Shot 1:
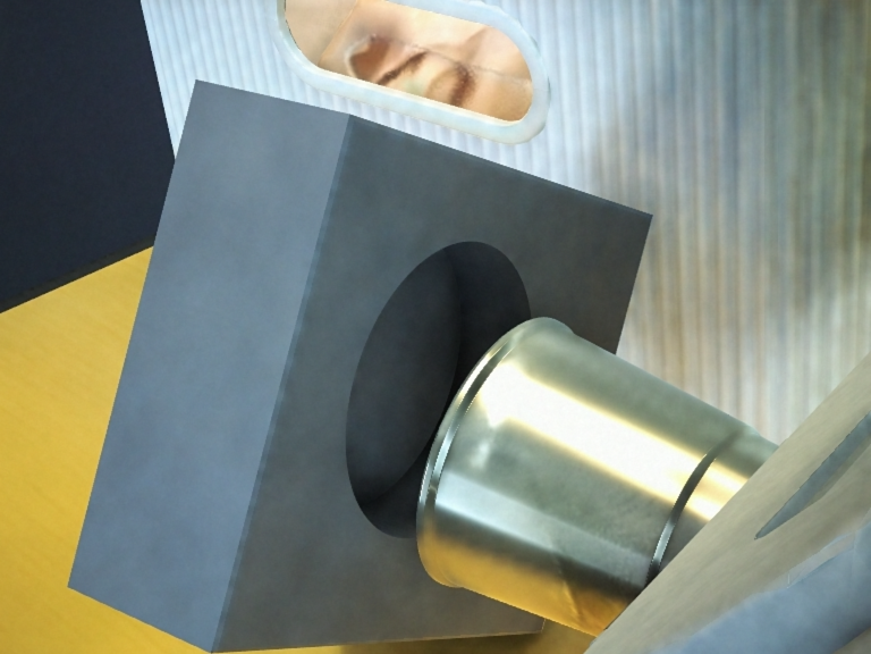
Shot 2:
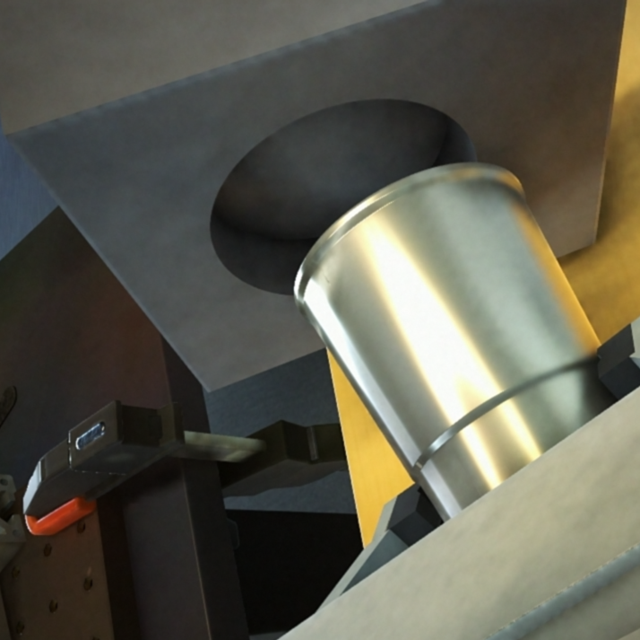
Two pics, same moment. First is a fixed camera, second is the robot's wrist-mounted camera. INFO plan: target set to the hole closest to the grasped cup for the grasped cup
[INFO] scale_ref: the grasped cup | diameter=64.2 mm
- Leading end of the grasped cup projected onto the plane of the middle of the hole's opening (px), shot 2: (397, 218)
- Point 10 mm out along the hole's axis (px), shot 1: (480, 402)
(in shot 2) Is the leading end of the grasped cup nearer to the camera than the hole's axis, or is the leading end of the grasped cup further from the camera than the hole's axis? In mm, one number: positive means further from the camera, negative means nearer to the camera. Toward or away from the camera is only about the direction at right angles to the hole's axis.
11.3
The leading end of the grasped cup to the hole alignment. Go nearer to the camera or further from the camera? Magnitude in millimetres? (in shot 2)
Nearer, 11.3 mm
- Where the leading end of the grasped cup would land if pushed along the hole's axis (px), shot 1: (459, 437)
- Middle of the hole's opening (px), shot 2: (351, 208)
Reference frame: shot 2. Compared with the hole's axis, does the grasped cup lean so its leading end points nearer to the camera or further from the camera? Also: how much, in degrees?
Nearer, 6°
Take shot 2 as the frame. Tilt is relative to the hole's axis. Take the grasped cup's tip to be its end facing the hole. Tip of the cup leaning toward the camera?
Yes
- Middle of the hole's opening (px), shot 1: (444, 391)
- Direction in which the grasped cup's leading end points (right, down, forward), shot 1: [-0.81, -0.34, 0.48]
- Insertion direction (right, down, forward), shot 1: [-0.79, -0.24, 0.56]
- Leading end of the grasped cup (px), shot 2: (412, 250)
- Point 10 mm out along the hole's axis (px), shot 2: (364, 238)
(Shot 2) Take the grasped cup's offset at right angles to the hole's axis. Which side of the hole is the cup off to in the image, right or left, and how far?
Right, 9.6 mm
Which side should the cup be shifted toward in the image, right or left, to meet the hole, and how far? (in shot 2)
Left, 9.6 mm
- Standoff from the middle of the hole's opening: 11.1 mm
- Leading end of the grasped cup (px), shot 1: (498, 451)
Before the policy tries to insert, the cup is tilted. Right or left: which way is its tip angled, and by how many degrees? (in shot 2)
Left, 5 degrees
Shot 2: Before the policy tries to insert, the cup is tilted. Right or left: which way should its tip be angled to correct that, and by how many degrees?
Right, 5 degrees
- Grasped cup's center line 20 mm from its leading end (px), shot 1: (574, 484)
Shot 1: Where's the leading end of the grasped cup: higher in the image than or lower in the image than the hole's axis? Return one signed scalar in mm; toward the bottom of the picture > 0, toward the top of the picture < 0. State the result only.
8.9
